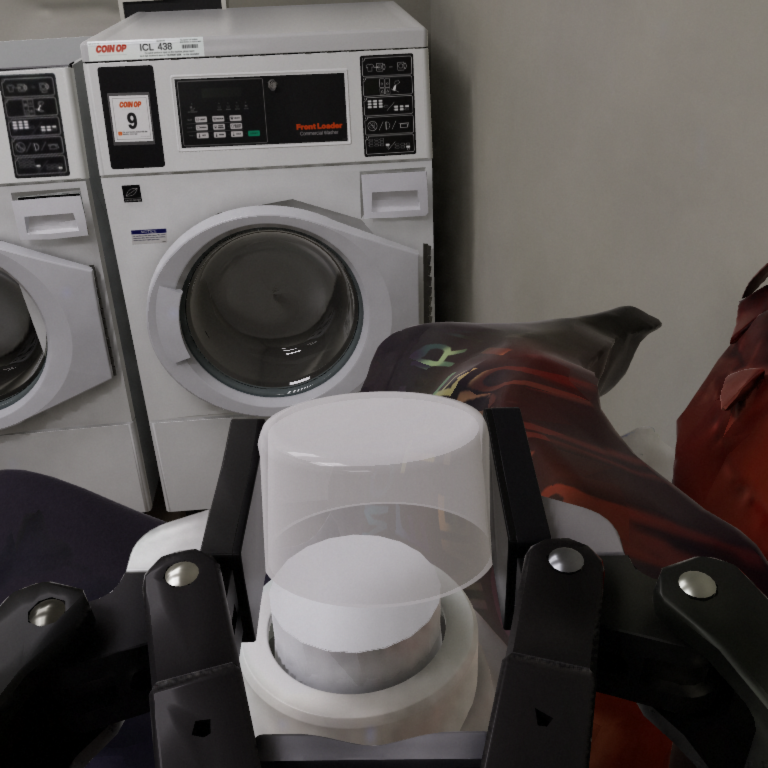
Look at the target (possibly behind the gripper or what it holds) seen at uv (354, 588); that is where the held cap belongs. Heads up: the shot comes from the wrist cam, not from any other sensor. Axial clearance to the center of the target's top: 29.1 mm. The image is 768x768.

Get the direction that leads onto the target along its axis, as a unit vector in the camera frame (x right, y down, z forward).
[0.03, 0.88, 0.48]
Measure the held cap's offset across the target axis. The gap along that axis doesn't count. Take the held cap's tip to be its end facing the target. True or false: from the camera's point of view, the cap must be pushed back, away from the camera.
True
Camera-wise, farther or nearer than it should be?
Nearer
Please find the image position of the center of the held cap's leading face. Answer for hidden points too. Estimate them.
(379, 548)
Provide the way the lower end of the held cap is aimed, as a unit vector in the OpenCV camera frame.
[0.04, 0.97, 0.26]
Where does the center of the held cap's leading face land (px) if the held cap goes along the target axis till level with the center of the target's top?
(383, 656)
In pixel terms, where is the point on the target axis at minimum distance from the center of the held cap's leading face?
(348, 486)
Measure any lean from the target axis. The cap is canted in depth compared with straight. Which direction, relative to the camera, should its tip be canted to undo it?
Away from the camera
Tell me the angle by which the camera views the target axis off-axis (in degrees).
48 deg
